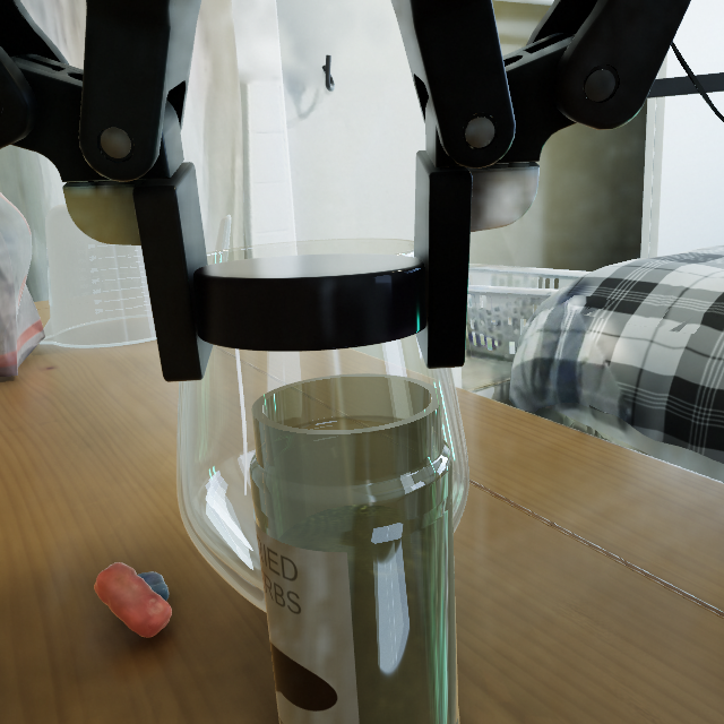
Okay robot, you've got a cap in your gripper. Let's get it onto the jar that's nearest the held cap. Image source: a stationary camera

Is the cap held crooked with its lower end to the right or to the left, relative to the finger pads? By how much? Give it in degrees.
1 degree left
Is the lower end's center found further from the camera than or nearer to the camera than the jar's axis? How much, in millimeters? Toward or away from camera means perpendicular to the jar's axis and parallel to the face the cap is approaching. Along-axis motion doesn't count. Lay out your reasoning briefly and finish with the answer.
Lower end at (313, 326), jar at (347, 400)
Gap along the axis ≈ 16.1 mm
Pushed straight on, it lands at (320, 405)
Its miss has a component of 3.0 px nearer to the camera
Scale that way ≈ 1.55 px/mm
Offset = 3.0 / 1.55 = 1.9 mm
Answer: 1.9 mm nearer
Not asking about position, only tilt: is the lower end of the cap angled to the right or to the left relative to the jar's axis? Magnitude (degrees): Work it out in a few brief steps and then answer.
Lower end at (313, 326)
10 mm back along its center line: (311, 274)
If it were straight, that would be at (309, 275)
The difference has a component of 1.3 px to the right
At about 5.27 px/mm, that's 1.3 / 5.27 = 0.2 mm
Its upper end leans asin(0.2 / 10) = 1° that way, so its lower end points to the left
Answer: 1 degree left
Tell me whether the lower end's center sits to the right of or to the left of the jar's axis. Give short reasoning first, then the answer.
Lower end at (313, 326), jar at (347, 400)
Gap along the axis ≈ 16.1 mm
Pushed straight on, it lands at (320, 405)
Its miss has a component of 27.3 px to the left
Scale that way ≈ 4.97 px/mm
Offset = 27.3 / 4.97 = 5.5 mm
Answer: Left
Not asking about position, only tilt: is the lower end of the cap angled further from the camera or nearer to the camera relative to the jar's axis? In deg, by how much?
1 degree nearer
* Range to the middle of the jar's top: 14.2 cm
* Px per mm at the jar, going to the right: 4.9
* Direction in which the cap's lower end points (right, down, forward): [0.03, 0.97, 0.24]
